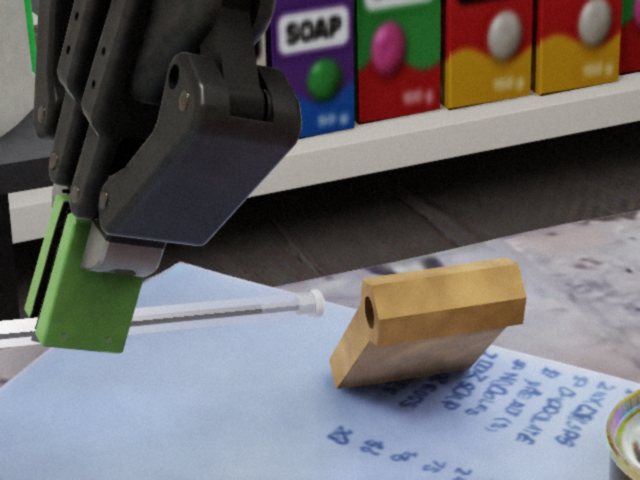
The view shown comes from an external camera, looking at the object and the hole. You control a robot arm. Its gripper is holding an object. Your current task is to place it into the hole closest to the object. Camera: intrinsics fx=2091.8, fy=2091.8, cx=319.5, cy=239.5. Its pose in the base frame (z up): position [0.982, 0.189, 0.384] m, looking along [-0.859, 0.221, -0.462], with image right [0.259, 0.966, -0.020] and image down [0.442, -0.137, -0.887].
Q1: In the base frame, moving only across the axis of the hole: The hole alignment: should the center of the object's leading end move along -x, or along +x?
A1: -x
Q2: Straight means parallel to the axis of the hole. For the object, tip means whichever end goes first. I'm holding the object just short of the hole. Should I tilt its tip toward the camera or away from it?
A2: Toward the camera.
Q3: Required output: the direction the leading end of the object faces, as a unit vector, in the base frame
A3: [-0.13, 0.98, -0.13]
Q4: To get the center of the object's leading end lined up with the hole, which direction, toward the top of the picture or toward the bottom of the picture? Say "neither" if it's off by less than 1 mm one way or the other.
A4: Down
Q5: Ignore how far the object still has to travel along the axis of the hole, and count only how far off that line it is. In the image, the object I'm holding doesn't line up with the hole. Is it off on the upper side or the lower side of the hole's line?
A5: upper
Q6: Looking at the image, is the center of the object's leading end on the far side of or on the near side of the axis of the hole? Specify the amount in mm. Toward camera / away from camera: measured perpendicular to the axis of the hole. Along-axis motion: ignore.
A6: 5.3 mm to the near side
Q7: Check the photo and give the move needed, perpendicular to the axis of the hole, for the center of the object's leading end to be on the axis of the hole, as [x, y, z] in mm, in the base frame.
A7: [-2.3, 0.0, -6.6]
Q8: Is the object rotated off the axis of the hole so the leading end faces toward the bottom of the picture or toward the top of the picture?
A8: Down
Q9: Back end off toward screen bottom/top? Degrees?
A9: Toward screen top, 2.6°
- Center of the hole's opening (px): (369, 312)
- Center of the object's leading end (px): (320, 303)
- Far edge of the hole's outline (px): (365, 313)
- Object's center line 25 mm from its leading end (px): (236, 311)
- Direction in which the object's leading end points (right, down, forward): [0.92, -0.08, 0.38]
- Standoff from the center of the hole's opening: 14.7 mm
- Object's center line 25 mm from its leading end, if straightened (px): (232, 316)
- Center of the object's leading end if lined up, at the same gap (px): (318, 320)
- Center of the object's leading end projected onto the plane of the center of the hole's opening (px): (371, 295)
